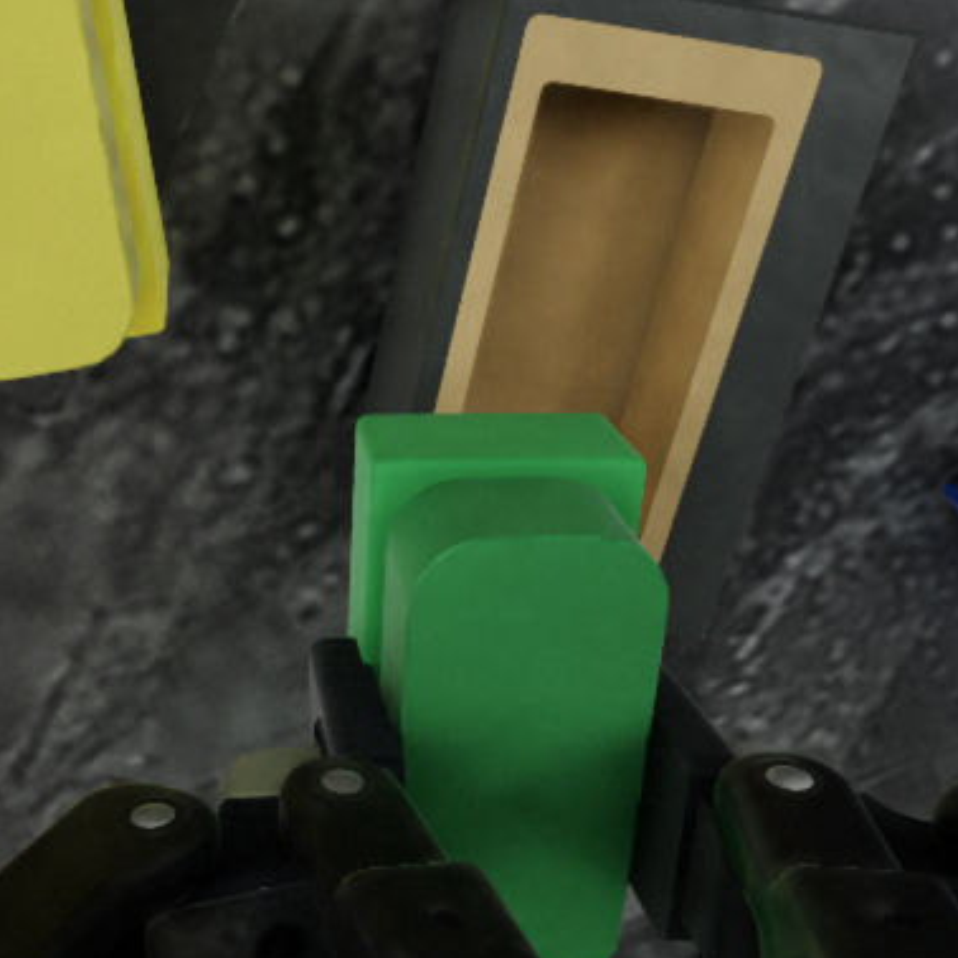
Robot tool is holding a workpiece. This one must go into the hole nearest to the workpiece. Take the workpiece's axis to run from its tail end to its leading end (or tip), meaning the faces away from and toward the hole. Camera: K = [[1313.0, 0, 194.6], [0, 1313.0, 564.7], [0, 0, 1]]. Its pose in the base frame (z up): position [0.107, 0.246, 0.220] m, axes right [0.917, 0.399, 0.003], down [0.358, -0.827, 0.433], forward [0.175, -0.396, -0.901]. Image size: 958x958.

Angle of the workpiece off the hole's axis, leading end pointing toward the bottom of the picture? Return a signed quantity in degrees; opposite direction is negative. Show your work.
Leading end at [463, 636]
30 mm back along its center line: [509, 755]
If it were straight, that would be at [512, 762]
The difference has a component of 7.6 px toward the top of the picture
At about 7.38 px/mm, that's 7.6 / 7.38 = 1.0 mm
Its tail end leans asin(1.0 / 30) = 2° that way, so its leading end points toward the bottom of the picture
Answer: 2
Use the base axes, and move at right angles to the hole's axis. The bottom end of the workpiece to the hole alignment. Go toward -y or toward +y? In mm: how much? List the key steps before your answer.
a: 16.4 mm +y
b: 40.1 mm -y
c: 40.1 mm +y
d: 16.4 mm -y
Move to the right ≈ 20.8 mm, along [0.92, 0.40, 0.00]
Move toward the bottom of the picture ≈ -34.5 mm, along [0.40, -0.92, 0.00]
y: 20.8 × 0.4 + -34.5 × -0.92 = 40.1 mm
Answer: c
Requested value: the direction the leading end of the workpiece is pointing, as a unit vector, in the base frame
[0.03, -0.03, -1.00]
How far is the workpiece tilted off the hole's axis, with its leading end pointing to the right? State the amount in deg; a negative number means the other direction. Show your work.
Leading end at [463, 636]
30 mm back along its center line: [509, 755]
If it were straight, that would be at [512, 762]
The difference has a component of 3.3 px to the left
At about 8.74 px/mm, that's 3.3 / 8.74 = 0.4 mm
Its tail end leans asin(0.4 / 30) = 1° that way, so its leading end points to the right
Answer: 1
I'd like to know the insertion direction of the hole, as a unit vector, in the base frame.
[0.00, 0.00, -1.00]
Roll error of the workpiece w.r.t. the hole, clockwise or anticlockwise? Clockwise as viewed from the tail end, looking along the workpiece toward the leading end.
Anticlockwise
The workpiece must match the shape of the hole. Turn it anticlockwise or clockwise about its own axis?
Clockwise
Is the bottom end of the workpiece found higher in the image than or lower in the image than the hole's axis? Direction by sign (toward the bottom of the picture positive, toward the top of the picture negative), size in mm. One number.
34.5
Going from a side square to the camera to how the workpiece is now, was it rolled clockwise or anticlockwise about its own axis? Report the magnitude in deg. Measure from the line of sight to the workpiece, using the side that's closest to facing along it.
Clockwise, 23°
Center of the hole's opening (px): [594, 331]
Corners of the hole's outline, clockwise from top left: [543, 79], [777, 117], [638, 546], [434, 519]
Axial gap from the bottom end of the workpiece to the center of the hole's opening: 27.4 mm
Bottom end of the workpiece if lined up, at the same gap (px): [656, 391]
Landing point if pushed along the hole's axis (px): [430, 550]
